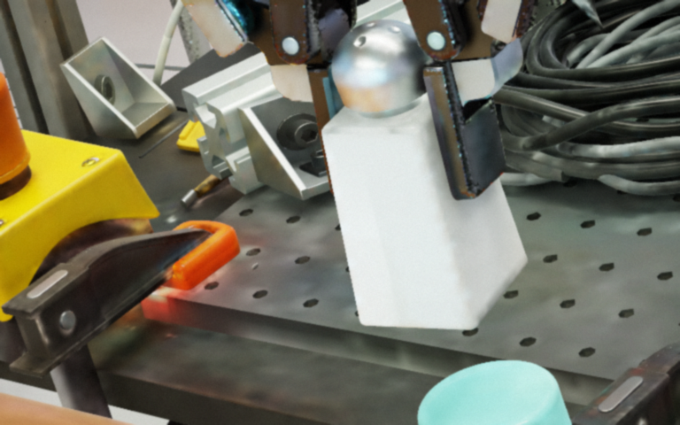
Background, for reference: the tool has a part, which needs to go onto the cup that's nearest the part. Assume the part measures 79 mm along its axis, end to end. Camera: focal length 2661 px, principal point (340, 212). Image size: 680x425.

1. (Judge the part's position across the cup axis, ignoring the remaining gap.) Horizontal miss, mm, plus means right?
-3.2 mm

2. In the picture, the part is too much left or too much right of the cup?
Too much left

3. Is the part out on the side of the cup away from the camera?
Yes

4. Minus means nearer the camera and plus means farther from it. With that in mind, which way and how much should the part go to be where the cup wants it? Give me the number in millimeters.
-11.5 mm

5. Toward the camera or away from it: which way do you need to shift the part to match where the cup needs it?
Toward

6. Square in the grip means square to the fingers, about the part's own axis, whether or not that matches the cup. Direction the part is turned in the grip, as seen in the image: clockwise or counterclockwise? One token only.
clockwise

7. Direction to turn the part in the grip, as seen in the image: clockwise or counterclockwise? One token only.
counterclockwise

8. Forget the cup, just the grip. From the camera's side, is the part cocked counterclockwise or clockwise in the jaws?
clockwise
